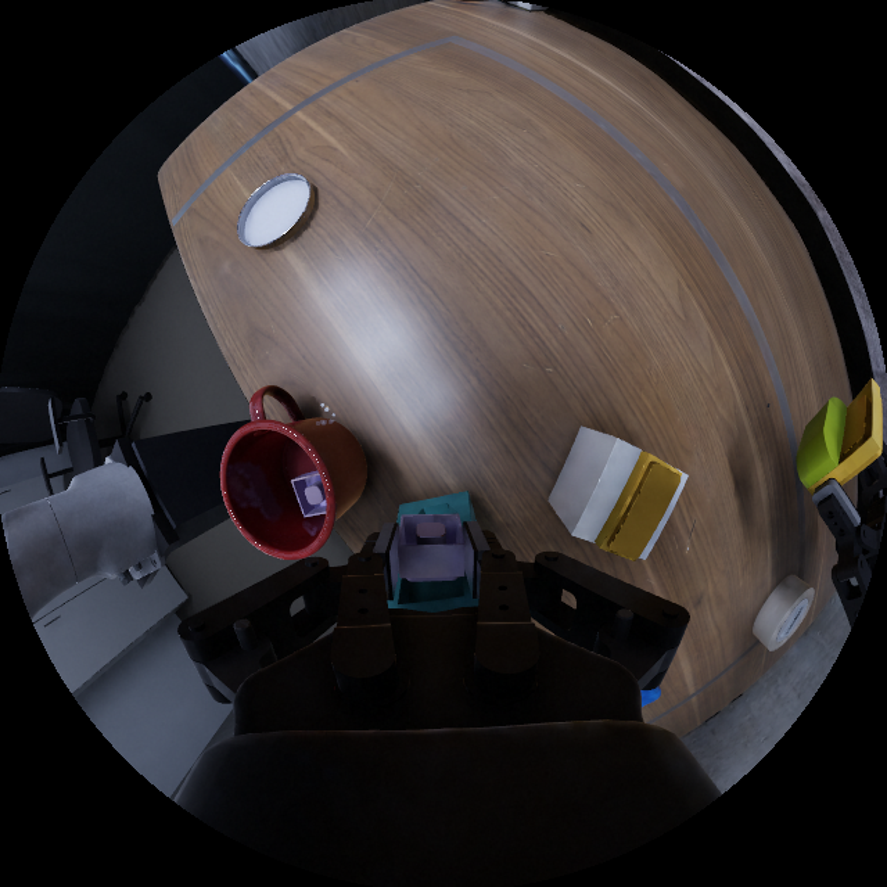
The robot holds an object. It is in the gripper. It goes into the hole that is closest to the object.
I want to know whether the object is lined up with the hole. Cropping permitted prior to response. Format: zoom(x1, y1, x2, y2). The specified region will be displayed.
zoom(380, 500, 530, 650)
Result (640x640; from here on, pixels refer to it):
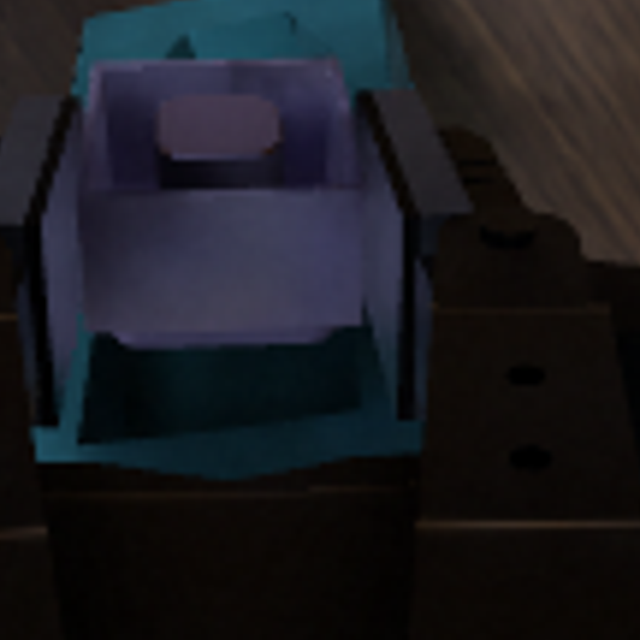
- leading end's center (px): (222, 281)
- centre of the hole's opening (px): (220, 322)
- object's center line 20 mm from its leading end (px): (218, 149)
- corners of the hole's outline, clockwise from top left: (105, 245), (349, 204), (360, 410), (76, 445)
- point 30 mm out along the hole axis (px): (149, 161)
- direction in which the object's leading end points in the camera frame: [0.01, 0.97, 0.25]
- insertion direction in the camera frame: [0.25, 0.88, 0.41]
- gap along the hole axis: 7 mm
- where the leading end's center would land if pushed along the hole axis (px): (238, 316)
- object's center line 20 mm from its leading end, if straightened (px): (175, 171)
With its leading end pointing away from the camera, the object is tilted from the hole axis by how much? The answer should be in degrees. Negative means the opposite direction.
-6
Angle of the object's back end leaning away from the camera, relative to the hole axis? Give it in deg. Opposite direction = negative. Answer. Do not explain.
+6
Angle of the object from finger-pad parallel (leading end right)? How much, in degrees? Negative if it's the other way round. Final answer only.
0
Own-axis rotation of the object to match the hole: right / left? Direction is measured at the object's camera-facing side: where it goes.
left
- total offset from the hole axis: 2 mm
